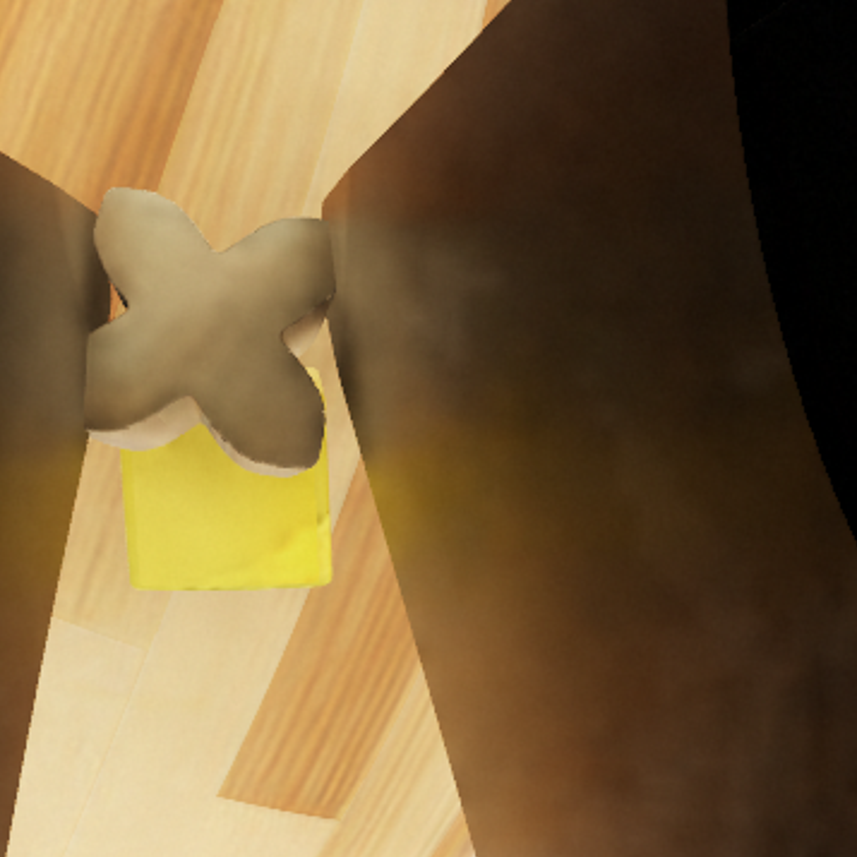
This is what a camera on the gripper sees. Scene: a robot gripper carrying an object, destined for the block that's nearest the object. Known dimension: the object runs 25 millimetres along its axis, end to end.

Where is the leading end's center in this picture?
(212, 368)
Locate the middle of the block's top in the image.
(224, 500)
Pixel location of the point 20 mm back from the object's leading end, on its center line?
(205, 333)
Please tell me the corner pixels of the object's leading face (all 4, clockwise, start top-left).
(136, 261), (325, 292), (297, 480), (93, 442)
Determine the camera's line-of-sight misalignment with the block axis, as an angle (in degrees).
18 deg
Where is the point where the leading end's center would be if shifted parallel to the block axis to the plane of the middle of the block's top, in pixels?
(218, 360)
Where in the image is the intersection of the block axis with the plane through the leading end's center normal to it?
(219, 521)
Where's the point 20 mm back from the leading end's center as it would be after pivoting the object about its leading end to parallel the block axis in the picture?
(196, 395)
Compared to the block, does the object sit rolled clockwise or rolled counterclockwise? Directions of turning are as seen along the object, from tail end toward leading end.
clockwise
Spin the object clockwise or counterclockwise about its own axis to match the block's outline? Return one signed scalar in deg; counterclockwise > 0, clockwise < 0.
13
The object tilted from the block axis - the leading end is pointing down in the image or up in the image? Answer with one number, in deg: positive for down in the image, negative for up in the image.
18
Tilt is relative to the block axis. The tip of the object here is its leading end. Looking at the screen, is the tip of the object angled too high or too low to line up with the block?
Too low
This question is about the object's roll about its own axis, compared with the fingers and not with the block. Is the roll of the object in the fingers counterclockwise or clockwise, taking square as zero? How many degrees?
clockwise, 13 deg
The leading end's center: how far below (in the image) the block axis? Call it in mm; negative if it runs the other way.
-20.1
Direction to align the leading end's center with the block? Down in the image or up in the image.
down
